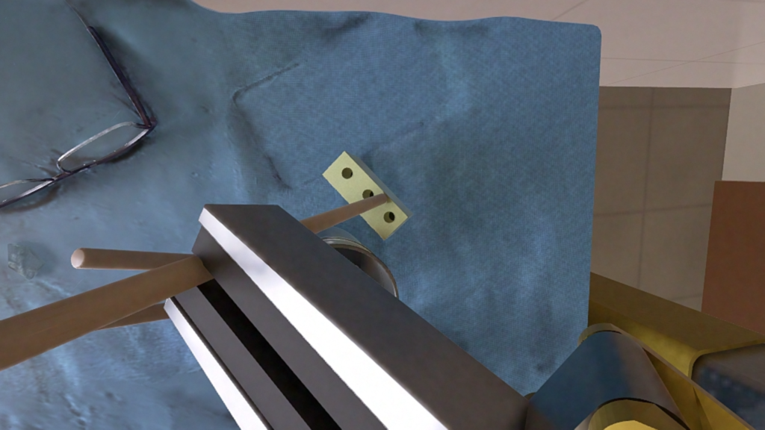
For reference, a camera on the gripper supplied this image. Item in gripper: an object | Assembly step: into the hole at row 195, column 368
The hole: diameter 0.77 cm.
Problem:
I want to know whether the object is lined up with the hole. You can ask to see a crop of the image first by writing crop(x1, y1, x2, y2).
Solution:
crop(350, 160, 450, 260)
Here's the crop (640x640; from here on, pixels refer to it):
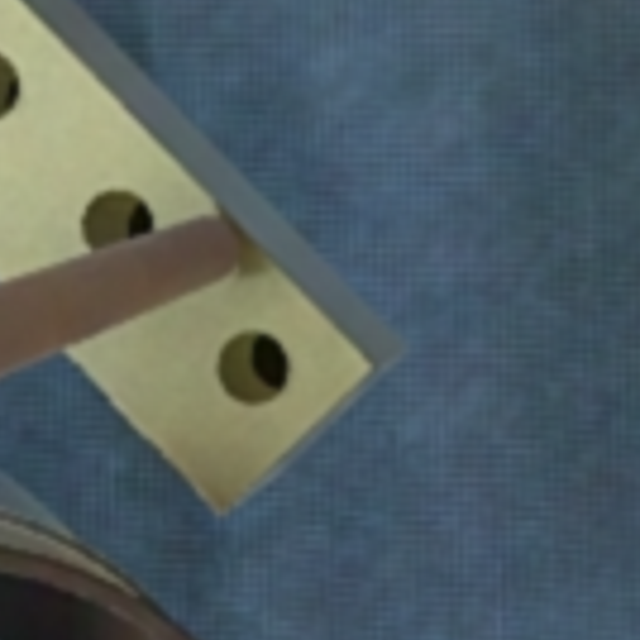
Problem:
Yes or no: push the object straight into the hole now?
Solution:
No. Tilt the object's back end 6° right and 6° up in the image, pivoting on its leading end. Shift the object 9.7 mm left and 2.4 mm up in the image. Then guide it straight in.
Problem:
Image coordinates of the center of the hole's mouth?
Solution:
(117, 225)
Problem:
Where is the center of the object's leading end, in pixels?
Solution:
(207, 249)
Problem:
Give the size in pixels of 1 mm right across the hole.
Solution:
9.5
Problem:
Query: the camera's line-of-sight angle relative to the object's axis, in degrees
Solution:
18°
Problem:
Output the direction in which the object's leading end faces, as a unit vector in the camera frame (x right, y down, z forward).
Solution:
[0.28, -0.16, 0.95]
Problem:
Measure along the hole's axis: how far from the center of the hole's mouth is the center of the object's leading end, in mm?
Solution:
Unclear when looking along the axis: roughly 0 to 13 mm. A look from the side would settle it.
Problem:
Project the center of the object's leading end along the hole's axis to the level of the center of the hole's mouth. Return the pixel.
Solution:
(210, 249)
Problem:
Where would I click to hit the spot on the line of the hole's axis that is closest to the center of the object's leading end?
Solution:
(113, 225)
